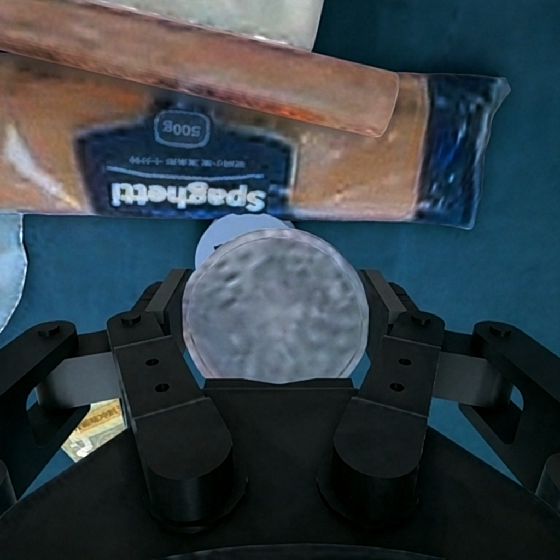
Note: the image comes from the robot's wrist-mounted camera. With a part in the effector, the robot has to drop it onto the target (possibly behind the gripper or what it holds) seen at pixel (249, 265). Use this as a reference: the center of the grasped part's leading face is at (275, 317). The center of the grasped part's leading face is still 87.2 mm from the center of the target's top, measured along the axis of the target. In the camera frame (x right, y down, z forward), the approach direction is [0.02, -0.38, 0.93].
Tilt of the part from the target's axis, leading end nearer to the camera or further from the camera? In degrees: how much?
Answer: further, 11°
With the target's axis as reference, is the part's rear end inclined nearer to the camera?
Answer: yes
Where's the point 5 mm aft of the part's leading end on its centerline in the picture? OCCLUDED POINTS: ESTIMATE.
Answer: (275, 321)
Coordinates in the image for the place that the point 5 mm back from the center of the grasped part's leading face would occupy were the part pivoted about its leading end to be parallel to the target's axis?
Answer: (274, 324)
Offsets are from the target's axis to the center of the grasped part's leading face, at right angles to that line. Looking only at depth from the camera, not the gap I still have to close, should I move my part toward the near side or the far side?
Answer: Toward the far side.
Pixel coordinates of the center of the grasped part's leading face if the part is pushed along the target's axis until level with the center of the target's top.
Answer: (279, 242)
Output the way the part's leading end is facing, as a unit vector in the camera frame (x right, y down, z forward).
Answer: [-0.02, -0.19, 0.98]
